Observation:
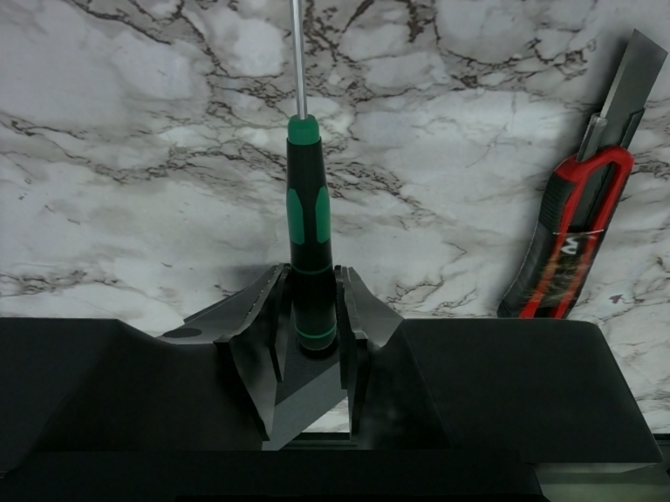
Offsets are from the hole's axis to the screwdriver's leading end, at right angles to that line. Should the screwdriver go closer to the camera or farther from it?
Farther
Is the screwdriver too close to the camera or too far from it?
Too close
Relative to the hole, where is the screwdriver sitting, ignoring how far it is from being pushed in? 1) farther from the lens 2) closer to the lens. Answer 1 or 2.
2
